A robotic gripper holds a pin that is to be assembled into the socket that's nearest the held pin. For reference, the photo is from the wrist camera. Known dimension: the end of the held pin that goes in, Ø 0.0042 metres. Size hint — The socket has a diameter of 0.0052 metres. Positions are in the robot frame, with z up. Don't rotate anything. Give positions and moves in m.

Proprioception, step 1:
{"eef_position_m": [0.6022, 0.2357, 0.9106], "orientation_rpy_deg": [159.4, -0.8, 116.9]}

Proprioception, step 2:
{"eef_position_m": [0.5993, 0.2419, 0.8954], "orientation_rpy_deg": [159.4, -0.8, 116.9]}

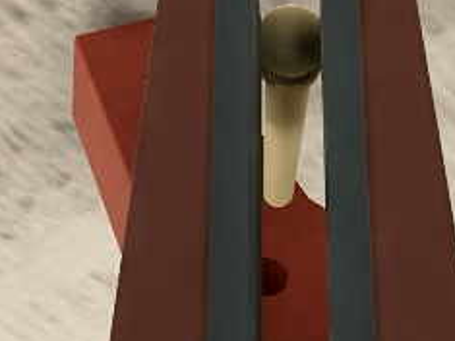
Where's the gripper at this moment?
[0.5993, 0.2419, 0.8954]
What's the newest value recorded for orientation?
[159.4, -0.8, 116.9]
